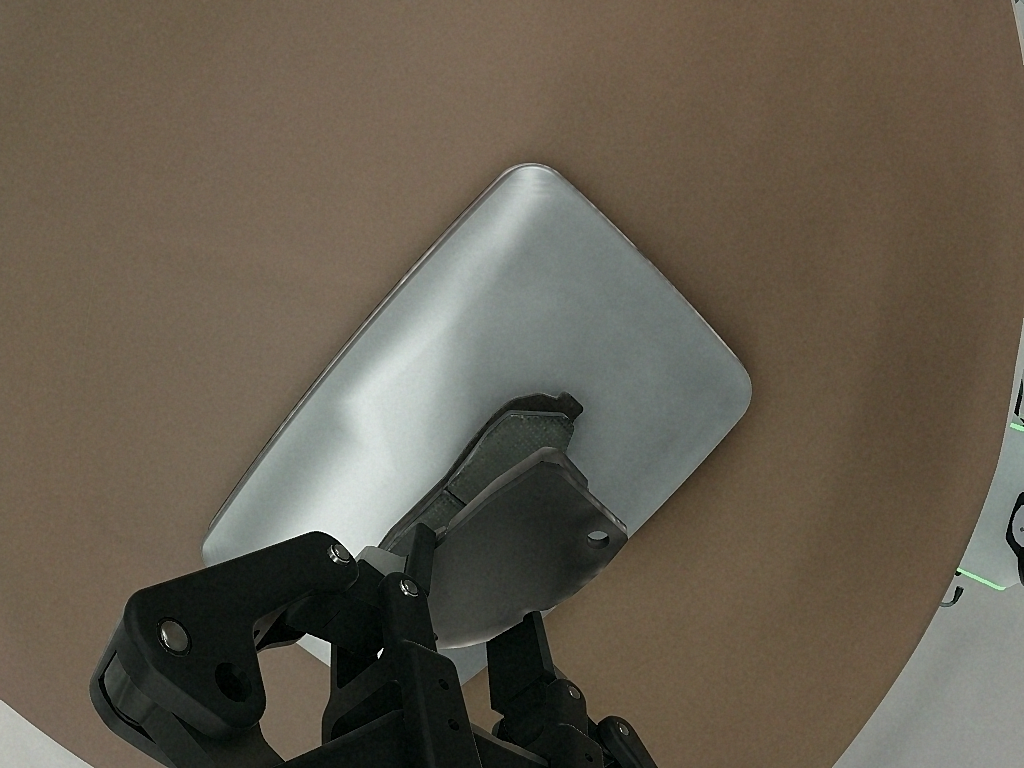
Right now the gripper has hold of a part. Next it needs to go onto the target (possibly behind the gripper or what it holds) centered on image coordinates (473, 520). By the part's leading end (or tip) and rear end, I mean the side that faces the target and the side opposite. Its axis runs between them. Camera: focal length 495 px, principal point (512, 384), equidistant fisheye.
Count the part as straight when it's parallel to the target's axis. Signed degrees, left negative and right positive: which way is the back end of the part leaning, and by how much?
-11°
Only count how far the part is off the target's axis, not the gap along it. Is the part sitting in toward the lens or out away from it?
in
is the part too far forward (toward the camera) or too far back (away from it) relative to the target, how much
too far forward, 4.7 mm
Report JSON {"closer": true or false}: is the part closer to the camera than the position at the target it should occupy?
{"closer": true}
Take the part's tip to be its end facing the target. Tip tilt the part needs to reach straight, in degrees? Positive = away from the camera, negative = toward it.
+14°
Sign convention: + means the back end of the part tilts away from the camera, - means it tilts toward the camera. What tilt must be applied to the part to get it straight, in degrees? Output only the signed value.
-14
